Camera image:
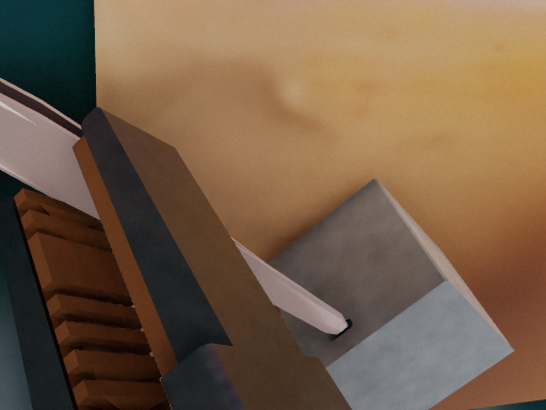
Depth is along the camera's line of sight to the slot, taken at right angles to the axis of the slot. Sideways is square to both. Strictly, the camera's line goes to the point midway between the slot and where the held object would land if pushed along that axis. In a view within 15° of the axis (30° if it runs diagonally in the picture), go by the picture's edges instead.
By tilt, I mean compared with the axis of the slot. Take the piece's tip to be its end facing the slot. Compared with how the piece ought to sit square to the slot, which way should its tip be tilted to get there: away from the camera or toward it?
Toward it

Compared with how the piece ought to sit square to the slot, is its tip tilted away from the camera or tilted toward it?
Away from the camera

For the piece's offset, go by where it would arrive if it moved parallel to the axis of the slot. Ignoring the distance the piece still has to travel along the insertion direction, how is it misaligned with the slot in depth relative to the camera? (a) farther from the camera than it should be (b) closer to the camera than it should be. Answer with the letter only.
b

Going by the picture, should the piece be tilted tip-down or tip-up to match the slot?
tip-down

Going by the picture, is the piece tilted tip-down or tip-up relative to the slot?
tip-up
